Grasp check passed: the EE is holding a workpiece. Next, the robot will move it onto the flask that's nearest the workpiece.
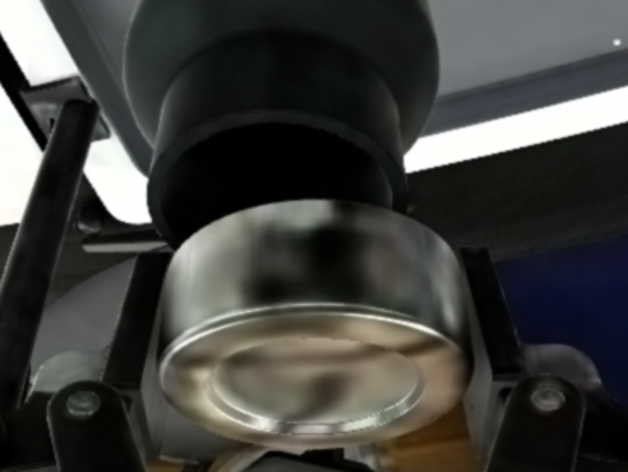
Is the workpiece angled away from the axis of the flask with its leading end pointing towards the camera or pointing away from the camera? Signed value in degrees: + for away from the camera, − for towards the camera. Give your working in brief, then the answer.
If it were straight, the workpiece would be seen about 54° from end-on
It's seen about 56° from end-on
Its back end leans 56 - 54 = 2° away from the camera, so its leading end points towards the camera
=> -2

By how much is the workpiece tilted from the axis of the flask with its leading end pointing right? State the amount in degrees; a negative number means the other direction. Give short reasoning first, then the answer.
Leading end at (313, 291)
20 mm back along its center line: (315, 383)
If it were straight, that would be at (314, 380)
The difference has a component of 0.2 px right
At about 5.67 px/mm, that's 0.2 / 5.67 = 0.0 mm
Its back end leans asin(0.0 / 20) = 0° that way
=> 0

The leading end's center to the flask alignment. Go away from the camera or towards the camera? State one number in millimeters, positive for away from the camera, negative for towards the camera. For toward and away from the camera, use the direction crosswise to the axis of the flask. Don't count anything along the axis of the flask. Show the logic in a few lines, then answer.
Leading end at (313, 291), flask at (276, 209)
Gap along the axis ≈ 7.4 mm
Pushed straight on, it lands at (313, 262)
Its miss has a component of 52.0 px away from the camera
Scale that way ≈ 3.36 px/mm
Offset = 52.0 / 3.36 = 15.5 mm
=> -15.5
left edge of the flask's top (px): (145, 206)
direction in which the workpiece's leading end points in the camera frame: [0.00, -0.62, 0.79]
